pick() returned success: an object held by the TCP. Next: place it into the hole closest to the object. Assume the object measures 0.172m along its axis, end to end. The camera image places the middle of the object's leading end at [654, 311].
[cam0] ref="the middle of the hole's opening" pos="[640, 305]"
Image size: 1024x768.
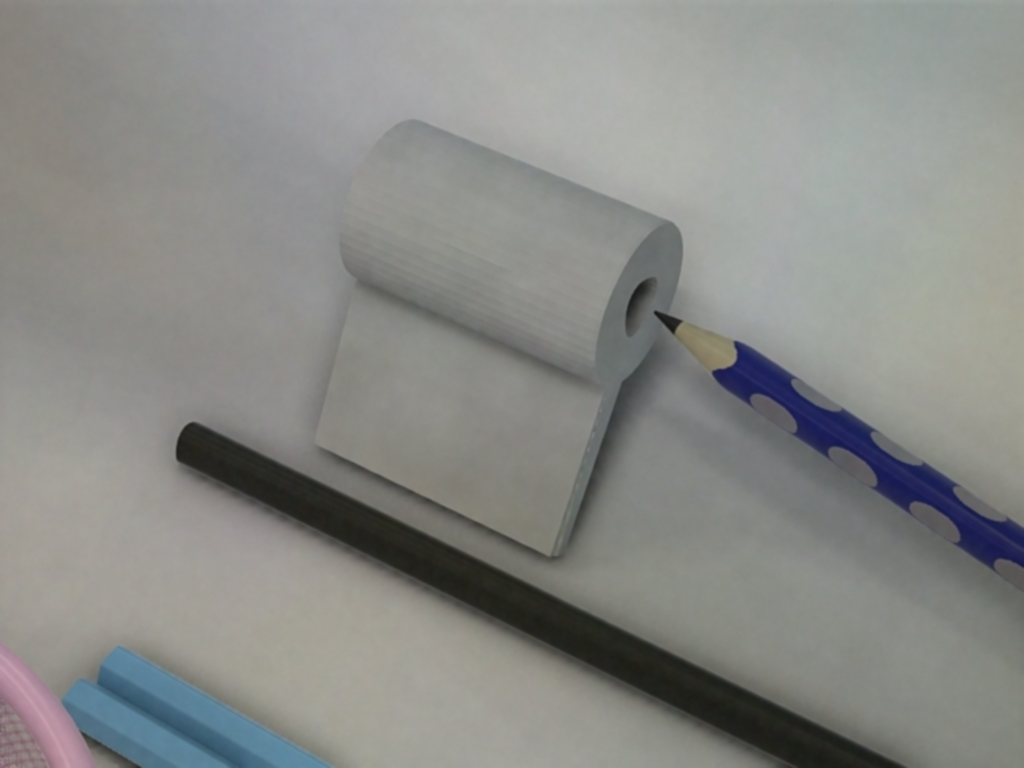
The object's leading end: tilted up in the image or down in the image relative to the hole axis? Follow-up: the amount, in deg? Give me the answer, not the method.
up, 10°
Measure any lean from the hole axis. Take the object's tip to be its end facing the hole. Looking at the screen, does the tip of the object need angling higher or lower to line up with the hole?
Lower
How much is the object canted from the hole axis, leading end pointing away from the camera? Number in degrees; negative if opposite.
3
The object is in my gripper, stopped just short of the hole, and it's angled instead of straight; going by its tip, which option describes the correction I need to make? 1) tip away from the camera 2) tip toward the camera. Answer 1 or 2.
2
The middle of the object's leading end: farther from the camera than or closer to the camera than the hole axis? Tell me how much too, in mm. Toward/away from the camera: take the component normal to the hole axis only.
0 mm
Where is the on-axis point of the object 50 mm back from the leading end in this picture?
[936, 500]
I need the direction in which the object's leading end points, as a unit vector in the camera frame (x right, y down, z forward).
[-0.74, -0.53, 0.41]
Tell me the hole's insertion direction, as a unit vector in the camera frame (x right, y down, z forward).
[-0.84, -0.38, 0.38]
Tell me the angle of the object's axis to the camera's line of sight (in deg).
68°
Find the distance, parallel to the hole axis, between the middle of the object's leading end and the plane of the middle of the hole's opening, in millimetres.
3 mm
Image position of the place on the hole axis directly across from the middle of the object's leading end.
[655, 312]
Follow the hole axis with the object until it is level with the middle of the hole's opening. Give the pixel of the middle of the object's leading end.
[639, 305]
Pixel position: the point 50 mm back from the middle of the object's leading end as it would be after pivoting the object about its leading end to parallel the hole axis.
[971, 445]
